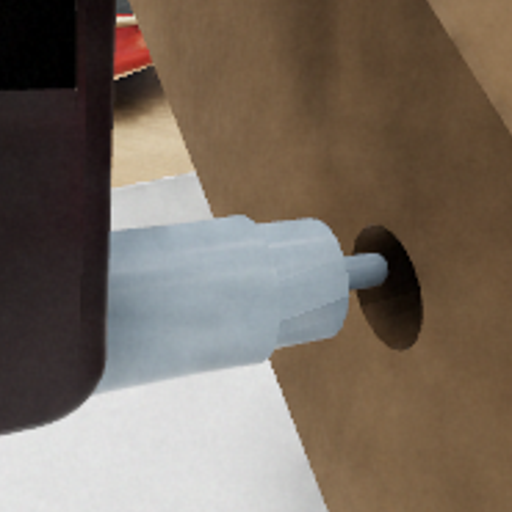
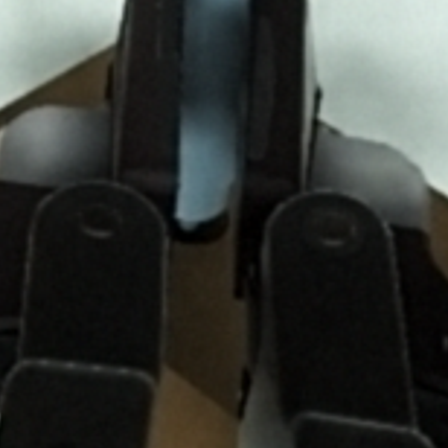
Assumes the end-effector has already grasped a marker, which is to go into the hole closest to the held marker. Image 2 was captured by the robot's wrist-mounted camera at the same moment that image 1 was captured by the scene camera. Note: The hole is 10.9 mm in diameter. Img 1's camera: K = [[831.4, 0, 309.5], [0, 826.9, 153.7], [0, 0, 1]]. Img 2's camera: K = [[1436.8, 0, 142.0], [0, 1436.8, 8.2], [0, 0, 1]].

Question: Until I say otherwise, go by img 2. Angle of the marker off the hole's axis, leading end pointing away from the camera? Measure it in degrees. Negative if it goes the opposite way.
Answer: 6
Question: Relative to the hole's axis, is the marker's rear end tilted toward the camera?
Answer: Yes
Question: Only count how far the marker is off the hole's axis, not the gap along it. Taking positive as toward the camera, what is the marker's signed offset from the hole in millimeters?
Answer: +2.1 mm
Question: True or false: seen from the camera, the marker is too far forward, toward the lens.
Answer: True
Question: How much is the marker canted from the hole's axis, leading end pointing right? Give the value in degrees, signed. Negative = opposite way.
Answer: 0
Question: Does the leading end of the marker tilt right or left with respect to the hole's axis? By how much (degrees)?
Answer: 0°
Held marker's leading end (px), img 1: (385, 267)
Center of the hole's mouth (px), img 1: (385, 287)
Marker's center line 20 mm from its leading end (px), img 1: (156, 302)
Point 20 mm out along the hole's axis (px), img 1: (159, 348)
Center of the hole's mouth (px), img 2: (191, 217)
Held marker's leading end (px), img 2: (187, 226)
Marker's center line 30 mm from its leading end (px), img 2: (209, 67)
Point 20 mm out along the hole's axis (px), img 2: (208, 105)
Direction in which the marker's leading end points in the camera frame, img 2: [-0.07, 0.76, 0.65]
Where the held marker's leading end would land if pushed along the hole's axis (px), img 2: (187, 227)
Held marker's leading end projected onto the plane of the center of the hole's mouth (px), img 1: (388, 267)
